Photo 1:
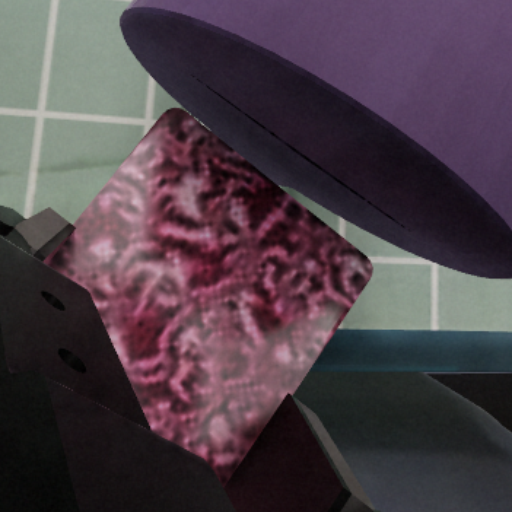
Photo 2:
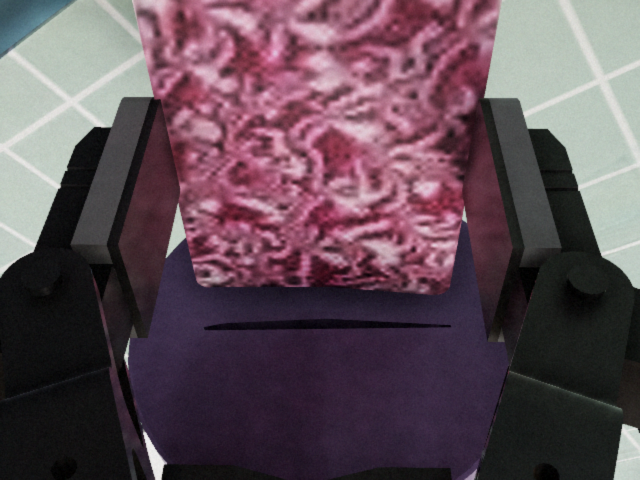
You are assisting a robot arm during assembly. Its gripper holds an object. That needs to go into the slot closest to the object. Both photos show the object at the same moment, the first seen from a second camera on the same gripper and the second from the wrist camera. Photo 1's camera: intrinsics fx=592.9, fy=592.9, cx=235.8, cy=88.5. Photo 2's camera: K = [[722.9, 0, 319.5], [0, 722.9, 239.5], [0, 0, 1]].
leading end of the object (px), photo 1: (276, 184)
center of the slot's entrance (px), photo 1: (300, 153)
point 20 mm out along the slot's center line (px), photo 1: (246, 237)
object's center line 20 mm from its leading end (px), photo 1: (218, 262)
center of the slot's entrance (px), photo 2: (325, 323)
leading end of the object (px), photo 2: (322, 289)
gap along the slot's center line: 7.2 mm
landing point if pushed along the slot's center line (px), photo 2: (324, 306)
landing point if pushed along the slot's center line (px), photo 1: (294, 155)

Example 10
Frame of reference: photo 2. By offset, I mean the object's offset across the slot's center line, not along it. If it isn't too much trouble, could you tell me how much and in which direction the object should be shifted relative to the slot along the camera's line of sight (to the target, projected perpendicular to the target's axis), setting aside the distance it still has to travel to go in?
4.6 mm toward the camera

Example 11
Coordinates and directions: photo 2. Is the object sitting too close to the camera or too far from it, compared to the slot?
Too far

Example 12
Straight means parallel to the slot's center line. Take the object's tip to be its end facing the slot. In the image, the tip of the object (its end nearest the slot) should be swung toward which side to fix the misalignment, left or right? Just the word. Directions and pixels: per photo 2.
right

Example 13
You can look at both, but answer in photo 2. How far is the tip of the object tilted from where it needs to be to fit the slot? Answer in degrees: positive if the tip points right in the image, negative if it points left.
-4°

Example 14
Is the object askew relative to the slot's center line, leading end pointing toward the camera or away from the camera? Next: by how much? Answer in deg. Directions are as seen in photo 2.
toward, 4°

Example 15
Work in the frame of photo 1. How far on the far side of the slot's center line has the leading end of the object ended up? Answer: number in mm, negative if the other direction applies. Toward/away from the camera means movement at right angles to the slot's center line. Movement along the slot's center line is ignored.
4.6

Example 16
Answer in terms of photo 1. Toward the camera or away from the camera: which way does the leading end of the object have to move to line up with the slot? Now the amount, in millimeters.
toward, 4.6 mm
